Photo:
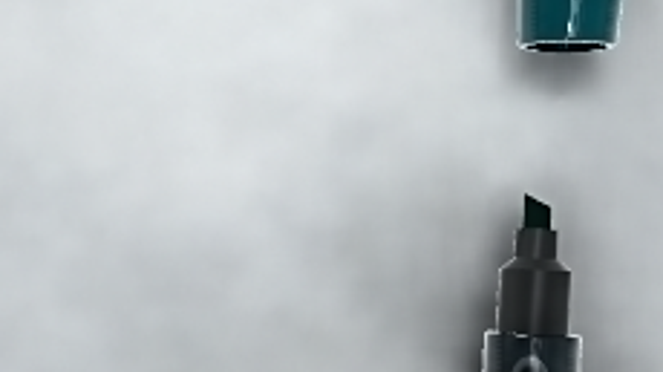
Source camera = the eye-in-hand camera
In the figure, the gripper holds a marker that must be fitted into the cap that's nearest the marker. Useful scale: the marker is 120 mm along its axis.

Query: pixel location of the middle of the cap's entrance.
[566, 46]
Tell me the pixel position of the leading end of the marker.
[533, 194]
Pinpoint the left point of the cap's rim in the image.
[525, 47]
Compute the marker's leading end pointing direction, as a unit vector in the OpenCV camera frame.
[0.04, -1.00, -0.02]
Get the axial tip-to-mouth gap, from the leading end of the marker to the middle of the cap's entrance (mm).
25 mm
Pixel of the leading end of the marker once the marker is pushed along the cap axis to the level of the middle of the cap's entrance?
[541, 45]
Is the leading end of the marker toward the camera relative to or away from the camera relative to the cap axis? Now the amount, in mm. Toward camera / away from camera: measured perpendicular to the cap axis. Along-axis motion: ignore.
Unclear from this view: somewhere between 14 mm toward and 3 mm away. A closer look or another angle would help.
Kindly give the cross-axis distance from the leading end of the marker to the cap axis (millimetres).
4 mm
